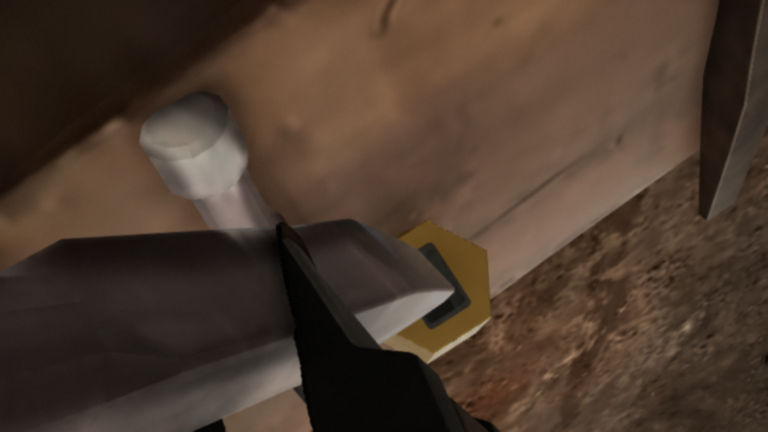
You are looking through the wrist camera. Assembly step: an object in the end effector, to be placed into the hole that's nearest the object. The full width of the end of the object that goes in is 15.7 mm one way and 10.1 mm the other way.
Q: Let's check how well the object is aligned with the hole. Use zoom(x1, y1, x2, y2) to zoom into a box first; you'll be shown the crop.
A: zoom(310, 140, 530, 360)
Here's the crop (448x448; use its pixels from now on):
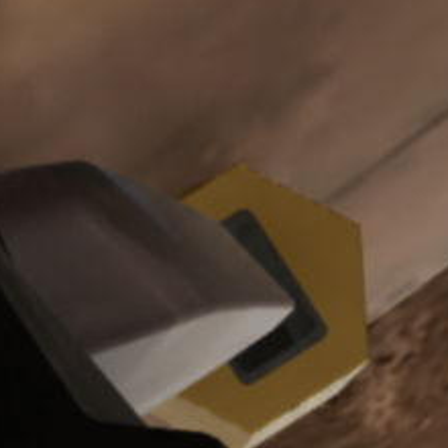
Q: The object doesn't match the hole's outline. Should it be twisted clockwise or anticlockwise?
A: clockwise
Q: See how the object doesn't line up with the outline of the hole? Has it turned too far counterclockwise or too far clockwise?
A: counterclockwise
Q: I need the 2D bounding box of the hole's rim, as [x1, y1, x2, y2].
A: [173, 217, 319, 375]
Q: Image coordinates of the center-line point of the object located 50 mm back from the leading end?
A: (154, 296)
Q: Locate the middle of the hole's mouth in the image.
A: (246, 296)
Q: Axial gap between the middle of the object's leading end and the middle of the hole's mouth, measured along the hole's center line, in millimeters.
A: Hard to tell when looking along the axis: about 1 to 25 mm. A side view would settle it.
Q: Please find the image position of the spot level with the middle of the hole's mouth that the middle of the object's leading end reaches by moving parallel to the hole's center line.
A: (240, 282)
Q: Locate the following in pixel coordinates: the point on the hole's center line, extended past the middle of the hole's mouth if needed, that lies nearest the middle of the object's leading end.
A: (248, 289)
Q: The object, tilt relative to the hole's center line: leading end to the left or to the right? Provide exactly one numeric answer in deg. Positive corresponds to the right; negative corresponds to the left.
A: +13
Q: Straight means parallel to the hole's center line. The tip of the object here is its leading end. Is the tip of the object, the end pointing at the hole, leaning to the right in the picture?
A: Yes
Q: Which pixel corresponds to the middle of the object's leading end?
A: (242, 275)
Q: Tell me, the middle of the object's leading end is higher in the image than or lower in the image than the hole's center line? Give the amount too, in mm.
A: Higher, 1.8 mm
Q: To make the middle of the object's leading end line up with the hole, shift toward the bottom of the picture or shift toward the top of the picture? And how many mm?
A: Down, 1.8 mm
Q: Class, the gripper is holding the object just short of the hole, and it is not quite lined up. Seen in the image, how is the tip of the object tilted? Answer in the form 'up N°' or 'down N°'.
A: up 12°
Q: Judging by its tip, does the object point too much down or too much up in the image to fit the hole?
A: up
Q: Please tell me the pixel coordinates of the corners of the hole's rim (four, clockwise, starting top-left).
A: (173, 263), (247, 217), (319, 328), (244, 375)
